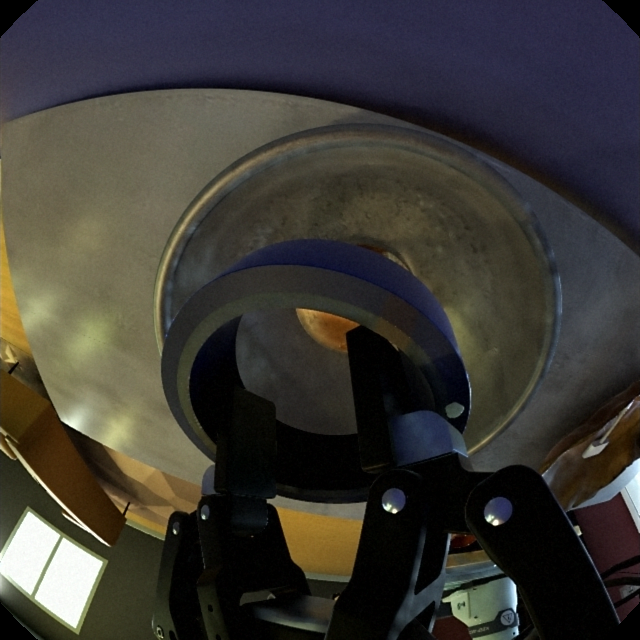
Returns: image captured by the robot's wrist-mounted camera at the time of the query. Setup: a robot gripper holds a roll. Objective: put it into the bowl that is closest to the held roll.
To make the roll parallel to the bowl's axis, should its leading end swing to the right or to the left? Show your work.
Leading end at [320, 378]
20 mm back along its center line: [311, 418]
If it were straight, that would be at [315, 419]
The difference has a component of 4.2 px to the left
At about 3.31 px/mm, that's 4.2 / 3.31 = 1.3 mm
Its tail end leans asin(1.3 / 20) = 4° that way, so its leading end points to the right
Final answer: left

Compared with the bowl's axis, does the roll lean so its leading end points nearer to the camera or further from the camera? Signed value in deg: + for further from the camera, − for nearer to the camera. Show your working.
If it were straight, the roll would be seen about 40° from end-on
It's seen about 39° from end-on
Its tail end leans 40 - 39 = 1° nearer to the camera, so its leading end points further from the camera
Final answer: 1

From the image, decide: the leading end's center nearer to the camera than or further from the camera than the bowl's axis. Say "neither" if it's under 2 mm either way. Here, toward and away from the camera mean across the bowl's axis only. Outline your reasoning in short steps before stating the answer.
Leading end at [320, 378], bowl at [361, 375]
Gap along the axis ≈ 20.7 mm
Pushed straight in, it lands at [325, 346]
Its miss has a component of 27.6 px nearer to the camera
Scale that way ≈ 1.89 px/mm
Offset = 27.6 / 1.89 = 14.6 mm
Final answer: nearer

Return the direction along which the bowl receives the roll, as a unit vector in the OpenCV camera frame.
[0.09, -0.47, 0.88]

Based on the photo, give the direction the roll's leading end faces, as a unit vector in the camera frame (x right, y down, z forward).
[0.15, -0.44, 0.88]

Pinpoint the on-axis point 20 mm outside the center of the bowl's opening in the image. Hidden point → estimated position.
[362, 407]

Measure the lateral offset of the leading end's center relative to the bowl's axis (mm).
21.5 mm
